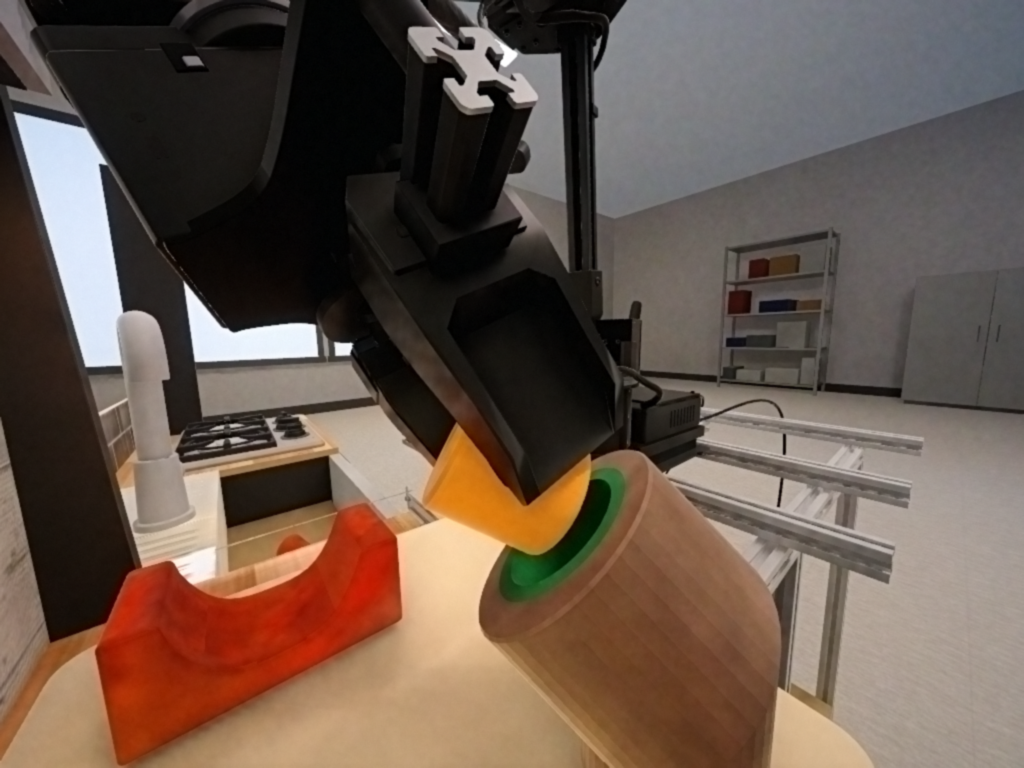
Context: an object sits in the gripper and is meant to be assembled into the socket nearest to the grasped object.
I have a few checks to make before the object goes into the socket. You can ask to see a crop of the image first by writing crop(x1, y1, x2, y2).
crop(340, 280, 690, 630)
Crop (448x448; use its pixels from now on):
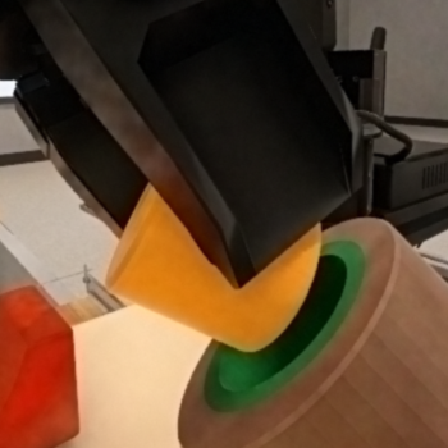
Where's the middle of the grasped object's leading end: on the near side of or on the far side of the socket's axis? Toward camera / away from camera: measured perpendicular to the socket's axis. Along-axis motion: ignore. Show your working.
Leading end at (276, 274), socket at (279, 317)
Gap along the axis ≈ 4.8 mm
Pushed straight in, it lands at (296, 294)
Its miss has a component of 3.7 px to the far side
Scale that way ≈ 2.26 px/mm
Offset = 3.7 / 2.26 = 1.6 mm
Answer: far side
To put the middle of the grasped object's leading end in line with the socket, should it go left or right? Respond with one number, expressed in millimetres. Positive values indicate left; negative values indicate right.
4.5
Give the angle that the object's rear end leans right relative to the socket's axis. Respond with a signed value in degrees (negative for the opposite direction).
-20
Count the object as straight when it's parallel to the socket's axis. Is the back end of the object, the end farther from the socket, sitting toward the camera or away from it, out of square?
Toward the camera
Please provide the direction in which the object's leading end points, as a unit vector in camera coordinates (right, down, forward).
[0.87, 0.46, 0.16]
